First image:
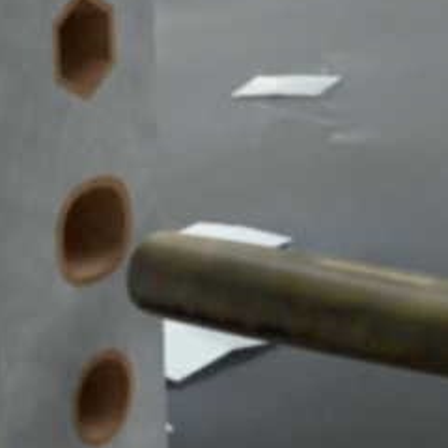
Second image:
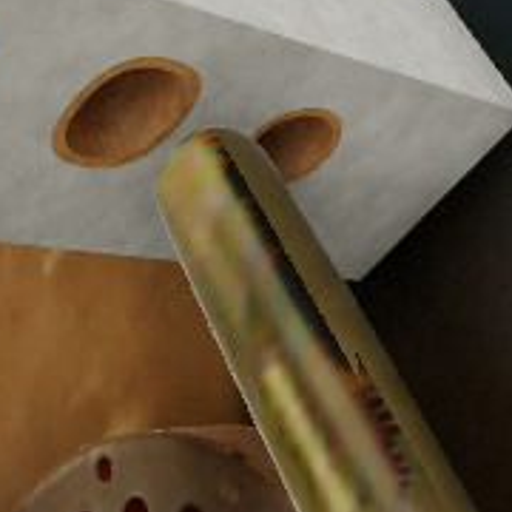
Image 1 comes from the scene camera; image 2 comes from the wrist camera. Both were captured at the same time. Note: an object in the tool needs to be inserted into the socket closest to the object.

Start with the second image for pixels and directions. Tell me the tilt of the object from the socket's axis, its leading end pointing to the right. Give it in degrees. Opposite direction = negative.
-1
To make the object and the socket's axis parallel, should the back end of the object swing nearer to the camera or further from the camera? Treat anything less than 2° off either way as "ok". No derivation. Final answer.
ok
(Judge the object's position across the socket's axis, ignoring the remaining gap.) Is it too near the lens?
No
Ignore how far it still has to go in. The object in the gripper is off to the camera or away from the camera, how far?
Away from the camera, 2.8 mm.
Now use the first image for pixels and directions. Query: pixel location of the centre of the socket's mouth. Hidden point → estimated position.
(94, 231)
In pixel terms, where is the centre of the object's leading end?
(143, 270)
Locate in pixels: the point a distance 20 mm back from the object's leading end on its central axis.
(269, 294)
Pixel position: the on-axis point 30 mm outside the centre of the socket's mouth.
(283, 261)
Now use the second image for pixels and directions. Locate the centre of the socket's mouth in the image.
(127, 114)
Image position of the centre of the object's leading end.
(197, 153)
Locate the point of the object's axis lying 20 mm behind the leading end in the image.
(277, 305)
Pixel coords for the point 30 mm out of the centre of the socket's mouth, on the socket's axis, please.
(235, 348)
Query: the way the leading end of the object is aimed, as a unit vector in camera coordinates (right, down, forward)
[-0.46, -0.69, 0.56]
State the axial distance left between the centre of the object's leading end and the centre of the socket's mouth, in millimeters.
6.5
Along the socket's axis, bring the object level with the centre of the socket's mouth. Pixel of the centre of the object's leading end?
(176, 109)
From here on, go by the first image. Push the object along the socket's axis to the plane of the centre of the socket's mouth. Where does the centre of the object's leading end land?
(106, 263)
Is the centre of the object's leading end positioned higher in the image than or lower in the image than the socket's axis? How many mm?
4.1 mm lower
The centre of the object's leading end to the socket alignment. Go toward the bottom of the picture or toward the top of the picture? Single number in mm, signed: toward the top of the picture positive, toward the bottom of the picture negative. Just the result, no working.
4.1
